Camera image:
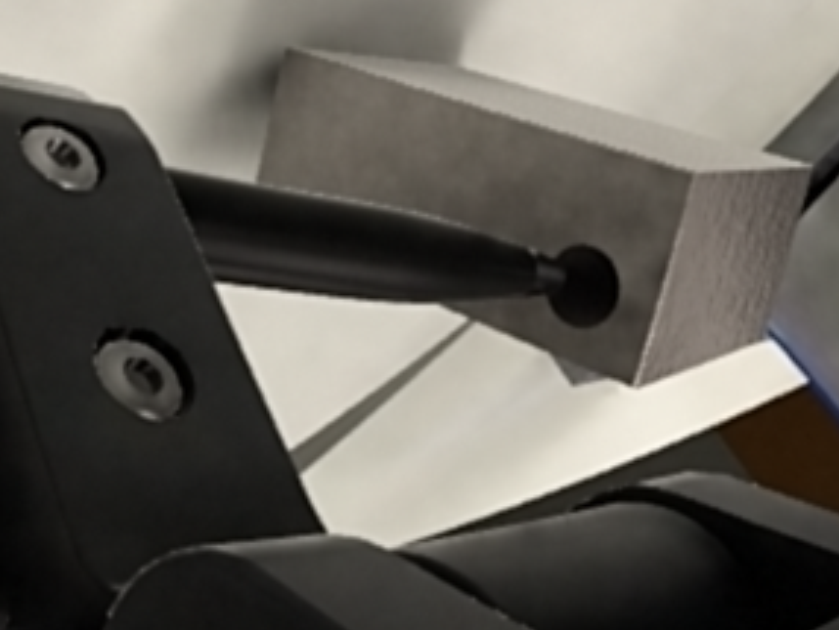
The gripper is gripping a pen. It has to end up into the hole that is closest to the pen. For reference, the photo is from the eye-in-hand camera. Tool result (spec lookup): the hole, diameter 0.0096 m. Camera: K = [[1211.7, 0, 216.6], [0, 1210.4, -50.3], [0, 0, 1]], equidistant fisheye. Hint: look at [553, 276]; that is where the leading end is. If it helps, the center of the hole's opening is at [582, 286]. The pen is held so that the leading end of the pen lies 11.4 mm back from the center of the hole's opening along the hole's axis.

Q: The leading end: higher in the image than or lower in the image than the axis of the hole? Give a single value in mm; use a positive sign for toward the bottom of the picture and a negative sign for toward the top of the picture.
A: -1.6
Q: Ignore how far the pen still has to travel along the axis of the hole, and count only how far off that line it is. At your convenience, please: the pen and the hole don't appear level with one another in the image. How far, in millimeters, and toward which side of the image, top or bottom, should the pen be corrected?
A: Toward the bottom, 1.6 mm
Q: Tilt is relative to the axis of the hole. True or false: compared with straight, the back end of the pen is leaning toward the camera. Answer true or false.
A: false
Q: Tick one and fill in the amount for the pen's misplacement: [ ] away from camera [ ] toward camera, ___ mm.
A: Toward camera, 3.2 mm
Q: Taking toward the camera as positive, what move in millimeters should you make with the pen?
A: -3.2 mm
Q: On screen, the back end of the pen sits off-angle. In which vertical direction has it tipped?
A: Up
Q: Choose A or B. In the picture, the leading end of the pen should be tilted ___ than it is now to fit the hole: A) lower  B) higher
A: B
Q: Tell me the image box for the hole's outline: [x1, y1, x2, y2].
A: [545, 244, 619, 328]
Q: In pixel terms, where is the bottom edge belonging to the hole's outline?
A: [588, 328]
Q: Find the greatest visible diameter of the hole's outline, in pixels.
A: 85
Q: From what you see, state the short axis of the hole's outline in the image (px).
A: 74
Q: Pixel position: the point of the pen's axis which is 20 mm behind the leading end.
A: [418, 259]
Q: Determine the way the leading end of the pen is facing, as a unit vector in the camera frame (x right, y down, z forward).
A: [0.80, 0.26, 0.54]
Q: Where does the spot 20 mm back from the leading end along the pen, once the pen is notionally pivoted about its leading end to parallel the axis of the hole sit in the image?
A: [440, 293]
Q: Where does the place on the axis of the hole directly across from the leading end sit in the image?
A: [529, 296]
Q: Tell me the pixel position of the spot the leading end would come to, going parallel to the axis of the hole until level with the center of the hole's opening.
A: [604, 267]
